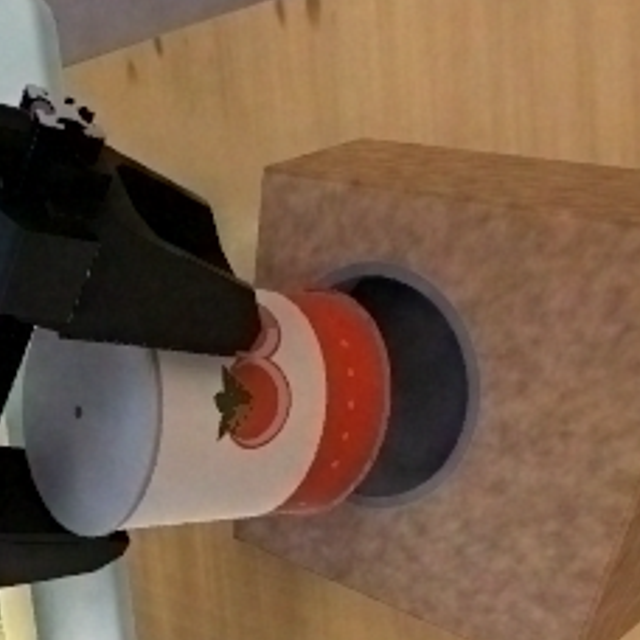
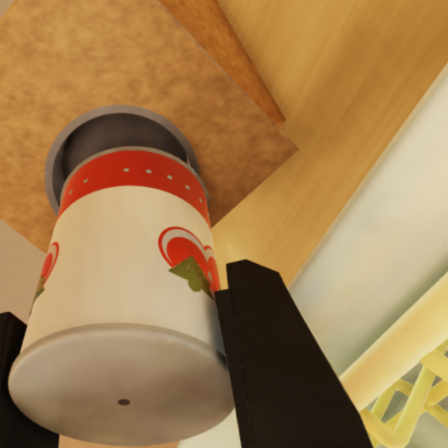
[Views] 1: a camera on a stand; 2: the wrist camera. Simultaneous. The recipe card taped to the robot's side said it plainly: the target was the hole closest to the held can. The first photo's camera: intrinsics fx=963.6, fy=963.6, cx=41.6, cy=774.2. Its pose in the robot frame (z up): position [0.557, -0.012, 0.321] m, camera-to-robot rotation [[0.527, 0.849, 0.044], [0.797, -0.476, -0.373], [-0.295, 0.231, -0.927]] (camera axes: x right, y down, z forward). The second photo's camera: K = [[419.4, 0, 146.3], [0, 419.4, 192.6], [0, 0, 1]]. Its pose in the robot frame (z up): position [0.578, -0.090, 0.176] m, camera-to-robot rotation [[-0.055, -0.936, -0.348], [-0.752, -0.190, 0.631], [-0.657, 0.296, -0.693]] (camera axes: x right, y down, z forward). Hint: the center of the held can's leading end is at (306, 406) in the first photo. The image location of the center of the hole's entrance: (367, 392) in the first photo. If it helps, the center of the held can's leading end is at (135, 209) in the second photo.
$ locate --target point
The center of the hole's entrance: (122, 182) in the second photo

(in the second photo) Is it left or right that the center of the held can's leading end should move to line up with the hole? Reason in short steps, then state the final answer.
Leading end at (135, 209), hole at (122, 182)
Gap along the axis ≈ 13.7 mm
Pushed straight in, it lands at (135, 193)
Its miss has a component of 14.9 px right
Scale that way ≈ 2.94 px/mm
Offset = 14.9 / 2.94 = 5.1 mm
Answer: left
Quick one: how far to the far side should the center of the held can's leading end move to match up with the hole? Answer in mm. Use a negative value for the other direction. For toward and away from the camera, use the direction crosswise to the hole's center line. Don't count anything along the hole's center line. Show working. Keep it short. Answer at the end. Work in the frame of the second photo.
The second photo: leading end at (135, 209), hole at (122, 182)
The first photo: leading end at (306, 406), hole at (367, 392)
Let g be the gap along the axis, d the offset away from the second photo's camera, and s the offset to the right in the second photo
s ≈ 5.0 mm
In the second photo it looks 7.5 mm out along the axis: 0.34 g + 0.94 d - 0.05 s = 7.5
In the first photo it looks 12.4 mm out along the axis: 0.61 g + 0.01 d + 0.8 s = 12.4
Solving: g = 13.7 mm, d = 3.3 mm
Answer: -3.3
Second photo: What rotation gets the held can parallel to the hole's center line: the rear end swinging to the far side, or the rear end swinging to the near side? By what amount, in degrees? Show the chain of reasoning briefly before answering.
If it were straight, the held can would be seen about 23° from end-on
It's seen about 40° from end-on
Its rear end leans 40 - 23 = 17° to the far side, so its leading end points to the near side
Answer: 17° to the near side
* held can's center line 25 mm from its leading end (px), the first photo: (218, 408)
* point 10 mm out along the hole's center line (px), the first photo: (339, 406)
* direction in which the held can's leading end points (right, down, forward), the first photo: [0.86, -0.20, 0.47]
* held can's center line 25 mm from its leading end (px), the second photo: (131, 270)
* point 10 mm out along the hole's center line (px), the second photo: (120, 193)
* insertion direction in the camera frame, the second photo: [0.00, -0.36, 0.93]
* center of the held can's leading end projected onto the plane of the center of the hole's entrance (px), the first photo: (344, 387)
